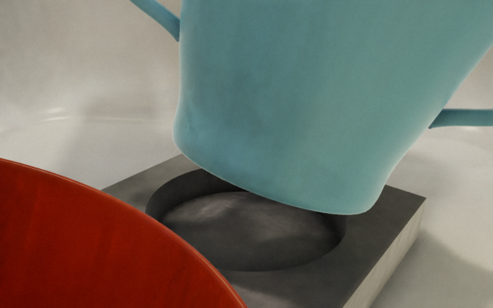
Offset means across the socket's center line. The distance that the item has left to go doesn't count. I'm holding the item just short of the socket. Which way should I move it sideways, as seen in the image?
Left.
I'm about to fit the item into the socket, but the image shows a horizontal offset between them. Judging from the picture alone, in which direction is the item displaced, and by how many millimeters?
Right, 7.2 mm.
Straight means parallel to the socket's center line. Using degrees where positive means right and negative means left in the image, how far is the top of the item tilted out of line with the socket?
16°
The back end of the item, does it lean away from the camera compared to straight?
Yes
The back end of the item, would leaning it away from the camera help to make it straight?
No
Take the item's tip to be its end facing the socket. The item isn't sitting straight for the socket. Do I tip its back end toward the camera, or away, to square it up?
Toward
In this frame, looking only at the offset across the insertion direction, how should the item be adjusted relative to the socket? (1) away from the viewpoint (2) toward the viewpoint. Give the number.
1
